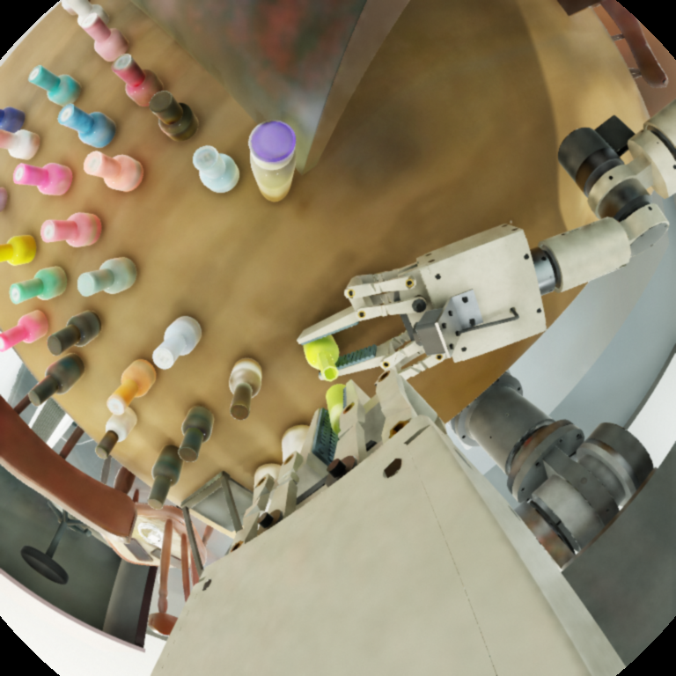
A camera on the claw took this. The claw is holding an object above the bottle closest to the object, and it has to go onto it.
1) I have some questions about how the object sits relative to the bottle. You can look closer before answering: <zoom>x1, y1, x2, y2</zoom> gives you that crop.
<zoom>280, 340, 380, 440</zoom>
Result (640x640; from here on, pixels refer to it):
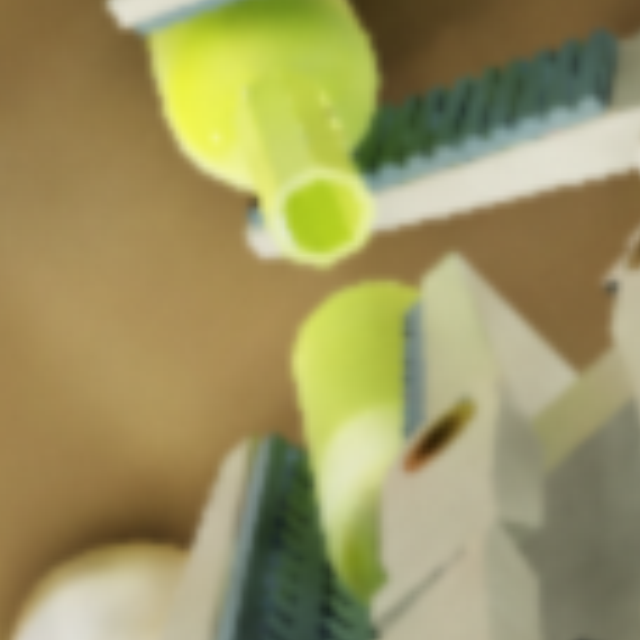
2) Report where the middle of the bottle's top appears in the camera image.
[321, 217]
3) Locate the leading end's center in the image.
[375, 354]
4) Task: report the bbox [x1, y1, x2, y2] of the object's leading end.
[294, 279, 457, 426]
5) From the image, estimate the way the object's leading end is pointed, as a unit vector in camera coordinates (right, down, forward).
[-0.12, -0.26, 0.96]
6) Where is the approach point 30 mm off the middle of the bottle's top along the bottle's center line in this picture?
[370, 341]
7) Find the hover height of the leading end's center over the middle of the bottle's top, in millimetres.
33.3 mm
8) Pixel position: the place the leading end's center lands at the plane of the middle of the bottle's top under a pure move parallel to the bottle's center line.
[321, 214]
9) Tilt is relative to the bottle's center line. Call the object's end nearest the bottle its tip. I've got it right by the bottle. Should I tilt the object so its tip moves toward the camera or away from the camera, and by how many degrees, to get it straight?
Tip toward the camera, 5°
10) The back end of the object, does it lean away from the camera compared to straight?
No
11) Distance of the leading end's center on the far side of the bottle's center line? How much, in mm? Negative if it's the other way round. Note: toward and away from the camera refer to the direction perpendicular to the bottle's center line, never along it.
-0.3
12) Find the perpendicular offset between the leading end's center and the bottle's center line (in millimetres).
0.3 mm
